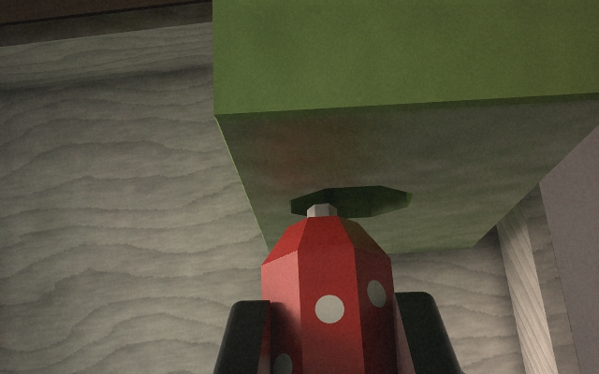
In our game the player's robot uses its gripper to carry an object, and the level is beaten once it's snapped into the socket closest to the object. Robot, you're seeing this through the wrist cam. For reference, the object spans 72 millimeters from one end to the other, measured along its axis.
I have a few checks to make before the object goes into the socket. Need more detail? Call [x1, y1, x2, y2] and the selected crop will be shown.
[160, 64, 470, 374]
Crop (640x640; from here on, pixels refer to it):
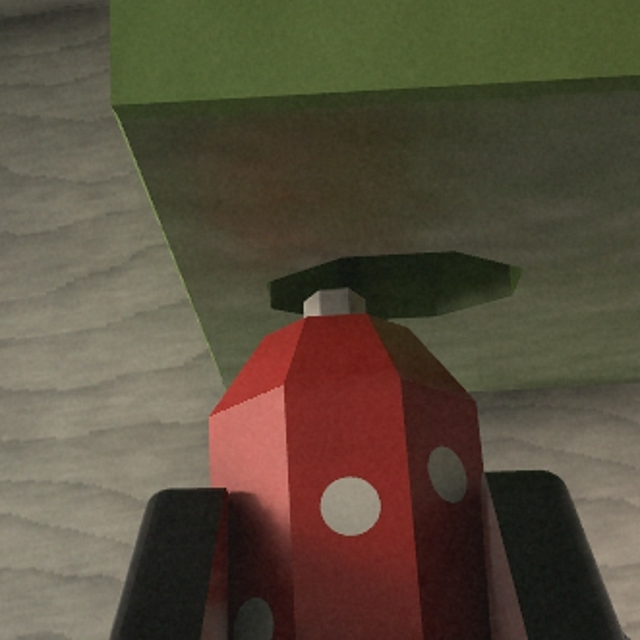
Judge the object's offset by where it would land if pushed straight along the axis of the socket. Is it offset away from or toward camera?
Toward
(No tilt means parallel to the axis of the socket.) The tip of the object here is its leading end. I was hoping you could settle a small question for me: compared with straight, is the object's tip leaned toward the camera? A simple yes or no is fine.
No
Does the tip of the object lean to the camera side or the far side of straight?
It leans to the far side, by 9.5°.
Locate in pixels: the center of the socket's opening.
(393, 289)
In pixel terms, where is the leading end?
(334, 299)
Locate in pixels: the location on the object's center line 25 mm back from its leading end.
(352, 579)
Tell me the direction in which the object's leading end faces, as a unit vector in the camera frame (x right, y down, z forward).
[-0.05, -0.90, 0.44]
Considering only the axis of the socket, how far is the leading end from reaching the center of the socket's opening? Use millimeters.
1.4 mm
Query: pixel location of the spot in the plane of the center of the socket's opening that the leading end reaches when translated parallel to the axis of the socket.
(333, 283)
